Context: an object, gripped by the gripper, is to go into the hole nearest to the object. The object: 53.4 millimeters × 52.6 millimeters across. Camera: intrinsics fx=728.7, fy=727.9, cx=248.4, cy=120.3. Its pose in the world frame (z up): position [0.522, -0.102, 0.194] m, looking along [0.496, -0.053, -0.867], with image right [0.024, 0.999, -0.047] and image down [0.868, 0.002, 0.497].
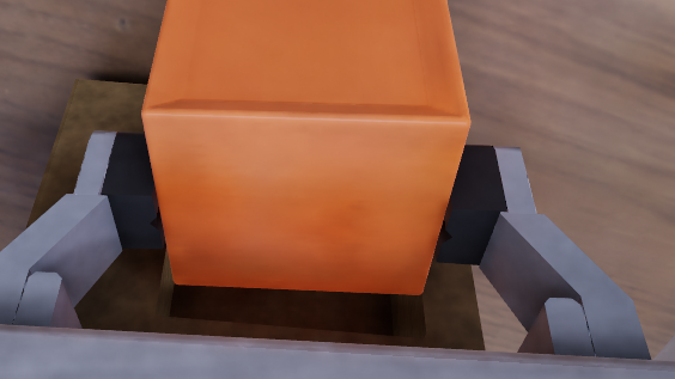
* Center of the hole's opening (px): (293, 217)
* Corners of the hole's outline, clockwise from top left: (187, 121), (404, 139), (427, 338), (154, 315)
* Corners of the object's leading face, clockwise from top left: (199, 112), (403, 118), (423, 297), (172, 286)
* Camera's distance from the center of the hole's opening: 17.8 cm
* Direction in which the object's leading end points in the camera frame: [0.03, 0.69, 0.73]
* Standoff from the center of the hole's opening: 5 mm
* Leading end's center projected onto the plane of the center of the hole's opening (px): (296, 207)

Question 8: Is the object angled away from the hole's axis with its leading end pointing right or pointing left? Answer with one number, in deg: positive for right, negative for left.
5

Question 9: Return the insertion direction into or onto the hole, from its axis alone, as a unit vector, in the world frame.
[0.95, -0.09, -0.29]

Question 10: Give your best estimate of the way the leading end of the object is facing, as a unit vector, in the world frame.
[0.96, -0.01, -0.29]

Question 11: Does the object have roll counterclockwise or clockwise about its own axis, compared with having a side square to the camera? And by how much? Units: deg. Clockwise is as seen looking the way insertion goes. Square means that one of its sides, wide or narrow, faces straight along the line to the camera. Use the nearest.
Counterclockwise, 1°

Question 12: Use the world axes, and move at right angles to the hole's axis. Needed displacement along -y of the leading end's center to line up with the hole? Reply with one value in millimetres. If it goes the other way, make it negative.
1

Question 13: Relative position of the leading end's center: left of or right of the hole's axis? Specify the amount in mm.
0 mm

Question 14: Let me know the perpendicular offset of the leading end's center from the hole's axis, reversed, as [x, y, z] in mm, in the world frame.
[0.8, -0.7, 2.9]

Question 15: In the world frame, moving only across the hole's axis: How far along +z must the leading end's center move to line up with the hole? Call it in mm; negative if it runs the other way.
3

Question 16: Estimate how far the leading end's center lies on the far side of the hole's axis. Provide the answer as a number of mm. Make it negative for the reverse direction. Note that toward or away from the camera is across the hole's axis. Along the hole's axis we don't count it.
3

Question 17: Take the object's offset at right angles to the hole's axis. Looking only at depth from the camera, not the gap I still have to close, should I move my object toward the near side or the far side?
Toward the near side.
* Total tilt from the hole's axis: 5°
